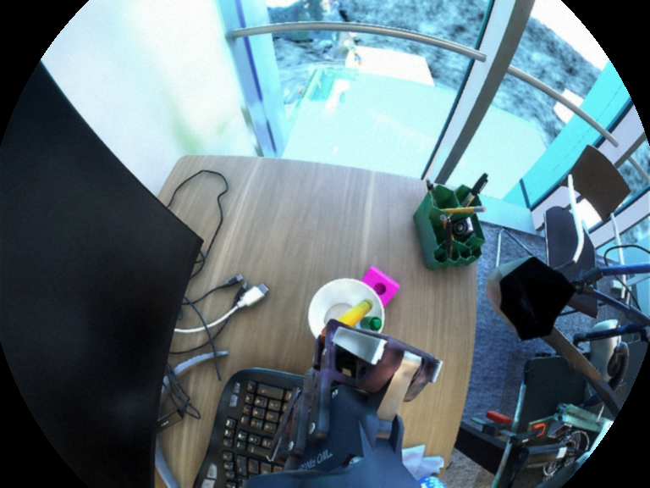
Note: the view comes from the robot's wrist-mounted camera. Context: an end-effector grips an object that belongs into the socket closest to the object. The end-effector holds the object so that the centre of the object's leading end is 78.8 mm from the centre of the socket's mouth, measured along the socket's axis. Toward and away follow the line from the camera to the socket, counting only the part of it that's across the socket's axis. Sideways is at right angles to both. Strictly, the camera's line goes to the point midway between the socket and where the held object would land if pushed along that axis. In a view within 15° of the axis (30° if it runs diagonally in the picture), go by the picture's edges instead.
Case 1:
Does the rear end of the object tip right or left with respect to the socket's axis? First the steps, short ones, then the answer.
Leading end at [366, 304]
50 mm back along its center line: [352, 316]
If it were straight, that would be at [356, 320]
The difference has a component of 5.0 px left
At about 1.0 px/mm, that's 5.0 / 1.0 = 5.0 mm
Its rear end leans asin(5.0 / 50) = 6° that way, so its leading end points right
So: Left
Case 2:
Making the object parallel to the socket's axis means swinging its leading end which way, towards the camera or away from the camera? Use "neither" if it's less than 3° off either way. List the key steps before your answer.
Leading end at [366, 304]
50 mm back along its center line: [352, 316]
If it were straight, that would be at [356, 320]
The difference has a component of 0.9 px towards the camera
At about 0.9 px/mm, that's 0.9 / 0.9 = 1.0 mm
Its rear end leans asin(1.0 / 50) = 1° that way, so its leading end points away from the camera
So: neither
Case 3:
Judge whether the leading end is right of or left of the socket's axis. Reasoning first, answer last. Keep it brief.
Leading end at [366, 304], socket at [379, 289]
Gap along the axis ≈ 78.8 mm
Pushed straight in, it lands at [377, 288]
Its miss has a component of 2.4 px left
Scale that way ≈ 0.66 px/mm
Offset = 2.4 / 0.66 = 3.6 mm
So: Left
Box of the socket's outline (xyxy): [373, 282, 385, 295]
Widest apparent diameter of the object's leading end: 13 px
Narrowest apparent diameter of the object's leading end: 12 px
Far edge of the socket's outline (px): [376, 294]
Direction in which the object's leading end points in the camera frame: [0.44, 0.00, 0.90]
